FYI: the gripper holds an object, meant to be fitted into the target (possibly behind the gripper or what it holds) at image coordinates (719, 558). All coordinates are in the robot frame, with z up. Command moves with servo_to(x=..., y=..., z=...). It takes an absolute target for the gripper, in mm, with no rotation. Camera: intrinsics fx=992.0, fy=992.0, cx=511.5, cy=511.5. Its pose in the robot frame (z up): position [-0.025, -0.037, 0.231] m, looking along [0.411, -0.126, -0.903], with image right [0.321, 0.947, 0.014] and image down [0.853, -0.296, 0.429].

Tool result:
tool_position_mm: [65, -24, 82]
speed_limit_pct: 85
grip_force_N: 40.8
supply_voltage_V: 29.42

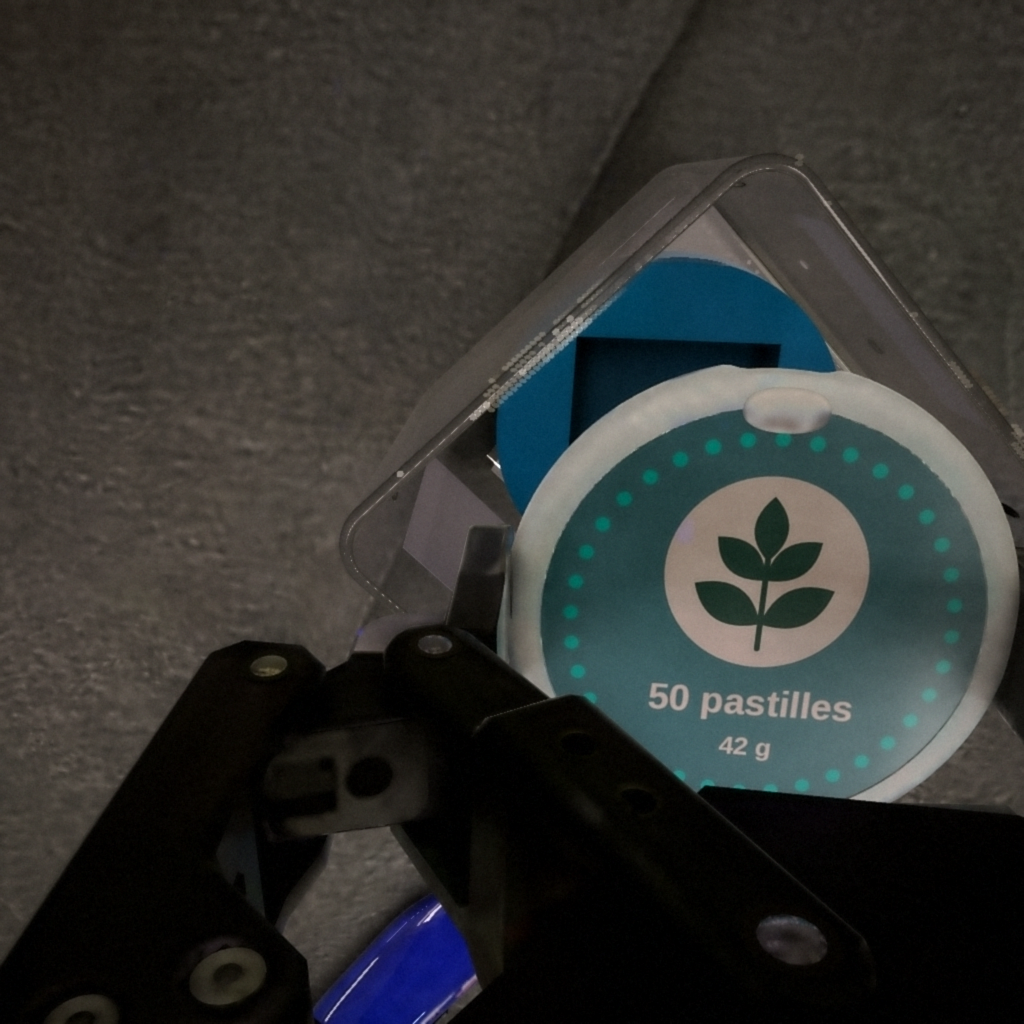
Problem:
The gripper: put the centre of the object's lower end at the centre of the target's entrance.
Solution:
servo_to(x=66, y=-26, z=62)
